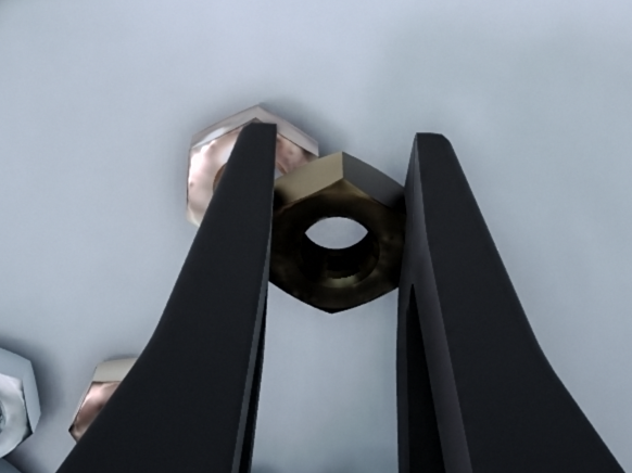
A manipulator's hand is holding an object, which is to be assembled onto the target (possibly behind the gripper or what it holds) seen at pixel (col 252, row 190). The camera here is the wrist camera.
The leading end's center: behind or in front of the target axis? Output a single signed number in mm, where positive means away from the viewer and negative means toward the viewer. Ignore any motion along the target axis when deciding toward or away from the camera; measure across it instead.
-3.3

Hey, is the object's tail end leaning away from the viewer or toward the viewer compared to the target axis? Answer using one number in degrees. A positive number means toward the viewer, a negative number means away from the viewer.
-12

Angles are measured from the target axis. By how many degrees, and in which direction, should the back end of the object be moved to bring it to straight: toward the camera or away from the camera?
12°, toward the camera

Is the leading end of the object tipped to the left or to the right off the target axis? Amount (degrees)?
Right, 1°

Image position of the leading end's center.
(336, 215)

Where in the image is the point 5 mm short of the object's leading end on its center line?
(336, 240)

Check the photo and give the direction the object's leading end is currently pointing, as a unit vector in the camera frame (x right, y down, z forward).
[-0.05, -0.46, 0.88]

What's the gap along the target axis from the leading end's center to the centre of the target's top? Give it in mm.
18.2 mm

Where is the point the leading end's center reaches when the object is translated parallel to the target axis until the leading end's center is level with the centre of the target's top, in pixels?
(331, 164)
